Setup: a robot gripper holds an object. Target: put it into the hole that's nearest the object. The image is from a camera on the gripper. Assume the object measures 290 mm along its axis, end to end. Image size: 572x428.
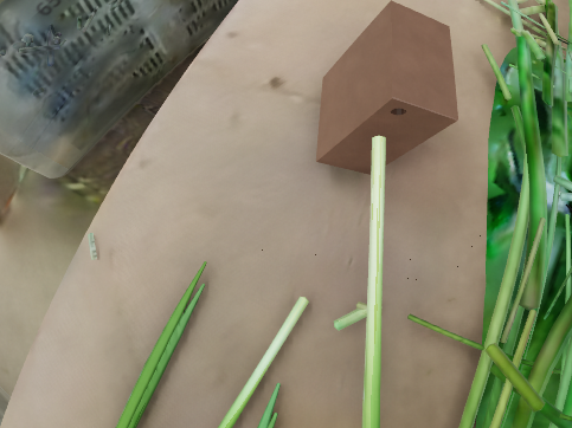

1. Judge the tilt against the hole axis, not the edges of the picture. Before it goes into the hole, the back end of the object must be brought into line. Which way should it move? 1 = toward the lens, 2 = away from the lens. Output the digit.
1
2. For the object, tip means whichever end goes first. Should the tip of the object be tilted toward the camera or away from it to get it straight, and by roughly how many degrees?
Away from the camera, 7°
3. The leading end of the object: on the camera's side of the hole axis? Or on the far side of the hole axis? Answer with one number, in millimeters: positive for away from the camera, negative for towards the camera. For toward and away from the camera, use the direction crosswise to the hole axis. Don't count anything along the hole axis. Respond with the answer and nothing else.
-0.5
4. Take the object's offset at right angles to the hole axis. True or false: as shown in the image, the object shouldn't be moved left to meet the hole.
True
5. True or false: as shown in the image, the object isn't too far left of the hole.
False
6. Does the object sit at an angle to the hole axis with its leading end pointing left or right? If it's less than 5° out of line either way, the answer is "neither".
neither
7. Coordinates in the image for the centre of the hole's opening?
(398, 111)
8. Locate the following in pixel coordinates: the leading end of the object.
(379, 135)
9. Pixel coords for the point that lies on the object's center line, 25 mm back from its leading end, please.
(377, 205)
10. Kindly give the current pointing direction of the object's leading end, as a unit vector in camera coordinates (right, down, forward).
[0.03, -0.96, 0.27]
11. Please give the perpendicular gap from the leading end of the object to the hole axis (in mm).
7.0
